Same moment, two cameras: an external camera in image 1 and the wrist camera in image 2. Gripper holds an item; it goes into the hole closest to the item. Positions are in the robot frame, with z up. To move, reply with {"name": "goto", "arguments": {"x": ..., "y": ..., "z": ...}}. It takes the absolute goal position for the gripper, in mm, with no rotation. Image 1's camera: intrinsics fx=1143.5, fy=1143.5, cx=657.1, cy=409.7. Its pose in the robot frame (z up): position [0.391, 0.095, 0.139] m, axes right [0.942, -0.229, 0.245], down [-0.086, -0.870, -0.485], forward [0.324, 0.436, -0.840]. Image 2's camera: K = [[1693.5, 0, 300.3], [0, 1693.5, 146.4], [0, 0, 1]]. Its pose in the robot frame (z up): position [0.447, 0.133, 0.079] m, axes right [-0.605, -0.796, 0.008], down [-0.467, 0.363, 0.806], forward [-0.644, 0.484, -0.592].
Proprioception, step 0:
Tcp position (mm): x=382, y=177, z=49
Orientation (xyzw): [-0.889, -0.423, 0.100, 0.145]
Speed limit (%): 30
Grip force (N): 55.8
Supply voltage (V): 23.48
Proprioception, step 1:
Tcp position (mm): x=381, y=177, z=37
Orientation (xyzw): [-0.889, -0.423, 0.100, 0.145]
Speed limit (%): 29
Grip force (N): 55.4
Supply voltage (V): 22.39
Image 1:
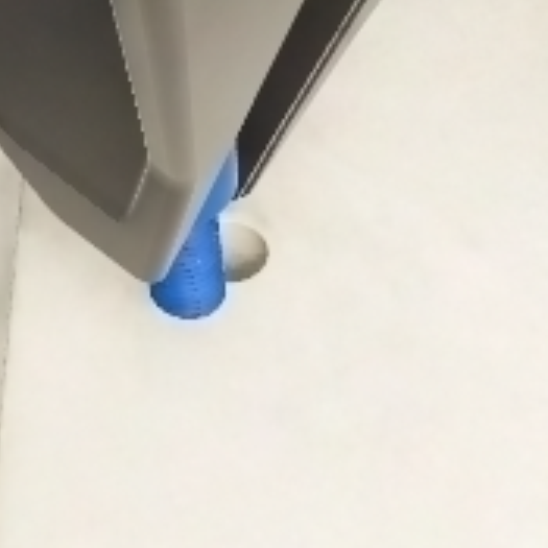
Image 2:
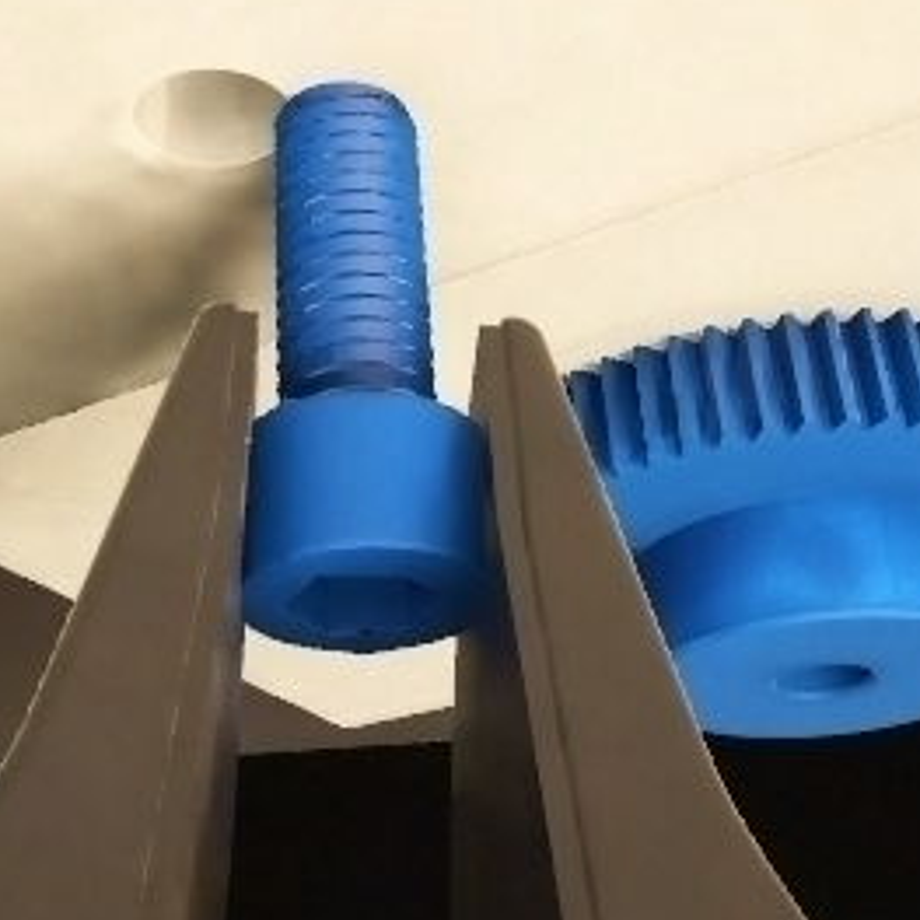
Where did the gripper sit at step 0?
x=382, y=177, z=49
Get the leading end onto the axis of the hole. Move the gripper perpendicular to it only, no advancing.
{"name": "goto", "arguments": {"x": 386, "y": 183, "z": 37}}
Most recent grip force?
55.4 N
